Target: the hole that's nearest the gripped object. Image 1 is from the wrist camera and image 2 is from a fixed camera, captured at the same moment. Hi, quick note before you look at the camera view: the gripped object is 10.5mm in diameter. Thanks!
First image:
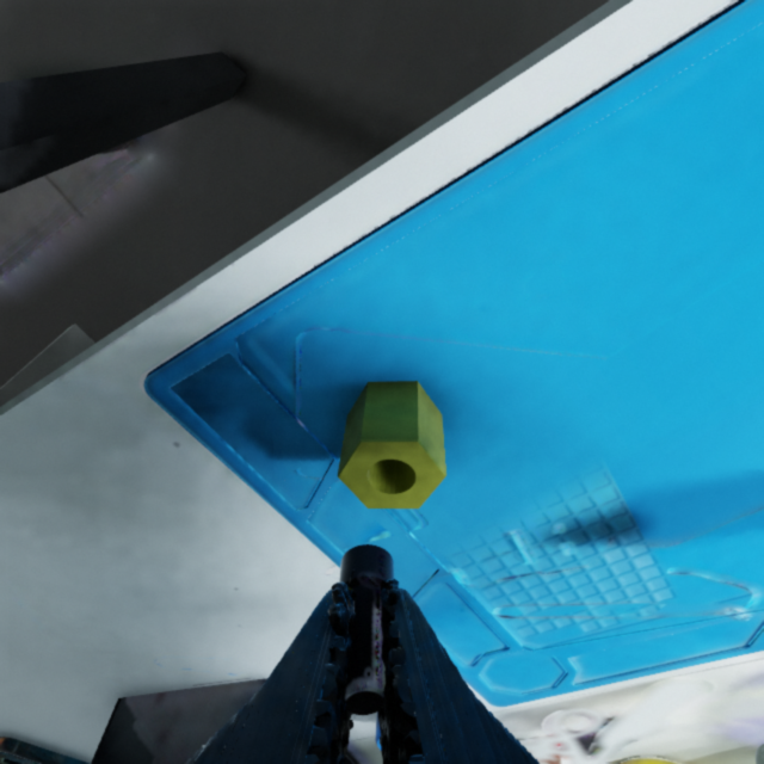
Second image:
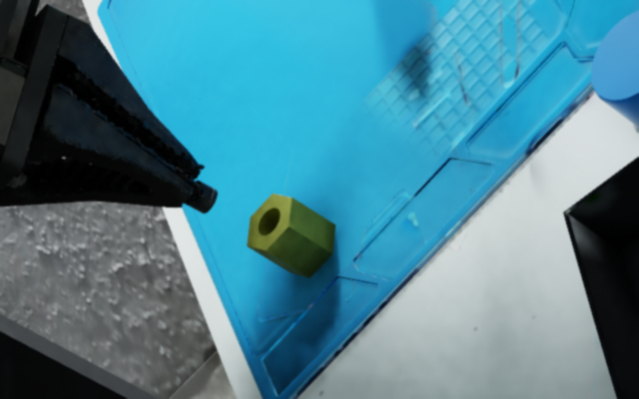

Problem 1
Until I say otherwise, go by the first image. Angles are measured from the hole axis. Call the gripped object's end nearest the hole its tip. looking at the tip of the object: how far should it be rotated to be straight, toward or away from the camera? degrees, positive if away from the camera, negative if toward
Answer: -10°

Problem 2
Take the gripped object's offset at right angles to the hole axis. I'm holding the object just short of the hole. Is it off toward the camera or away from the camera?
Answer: It's off toward the camera.

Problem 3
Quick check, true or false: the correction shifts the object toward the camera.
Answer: False

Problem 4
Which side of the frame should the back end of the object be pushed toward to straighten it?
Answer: Left

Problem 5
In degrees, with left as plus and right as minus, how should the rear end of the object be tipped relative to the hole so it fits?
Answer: +3°

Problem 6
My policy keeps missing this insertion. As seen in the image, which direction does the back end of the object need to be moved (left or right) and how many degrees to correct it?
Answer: Left, 3 degrees

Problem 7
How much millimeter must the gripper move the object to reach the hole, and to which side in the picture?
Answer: 4.1 mm to the right
